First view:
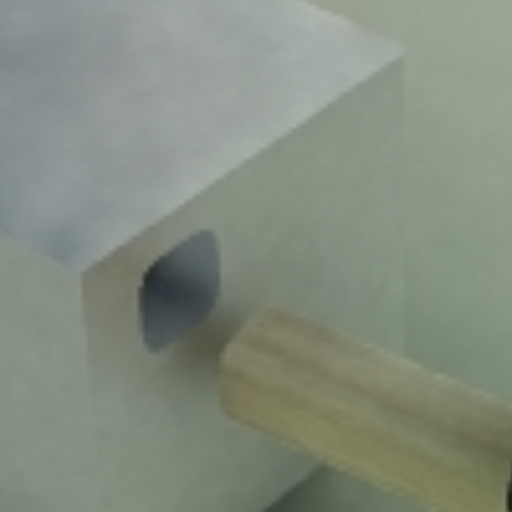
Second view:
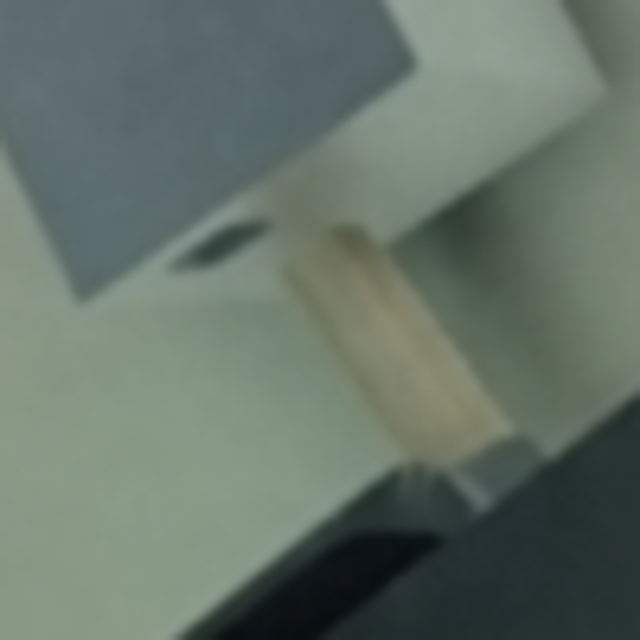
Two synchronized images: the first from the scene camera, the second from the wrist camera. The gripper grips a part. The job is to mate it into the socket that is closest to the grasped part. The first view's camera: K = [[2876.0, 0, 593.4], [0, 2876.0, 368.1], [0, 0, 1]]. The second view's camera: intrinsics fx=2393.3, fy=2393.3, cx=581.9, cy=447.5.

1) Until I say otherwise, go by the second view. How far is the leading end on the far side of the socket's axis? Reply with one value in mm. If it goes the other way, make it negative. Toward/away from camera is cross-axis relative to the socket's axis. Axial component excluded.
4.9
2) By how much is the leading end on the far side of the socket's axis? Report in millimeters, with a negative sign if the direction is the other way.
4.9
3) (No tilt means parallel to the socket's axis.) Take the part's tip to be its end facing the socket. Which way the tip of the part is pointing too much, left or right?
It points too much to the left.
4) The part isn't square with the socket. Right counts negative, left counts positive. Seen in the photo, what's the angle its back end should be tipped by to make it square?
7.7°
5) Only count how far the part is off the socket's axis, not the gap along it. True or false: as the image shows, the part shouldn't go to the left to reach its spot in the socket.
False
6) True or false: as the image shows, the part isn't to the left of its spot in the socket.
True
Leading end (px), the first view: (245, 358)
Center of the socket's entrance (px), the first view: (180, 290)
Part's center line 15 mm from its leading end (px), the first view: (419, 435)
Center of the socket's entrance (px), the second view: (219, 246)
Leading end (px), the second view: (317, 248)
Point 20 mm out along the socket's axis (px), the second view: (330, 465)
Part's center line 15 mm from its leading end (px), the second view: (420, 394)
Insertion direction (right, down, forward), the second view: [-0.46, -0.88, 0.13]
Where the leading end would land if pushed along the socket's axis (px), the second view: (304, 223)
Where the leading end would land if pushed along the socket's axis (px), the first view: (221, 346)
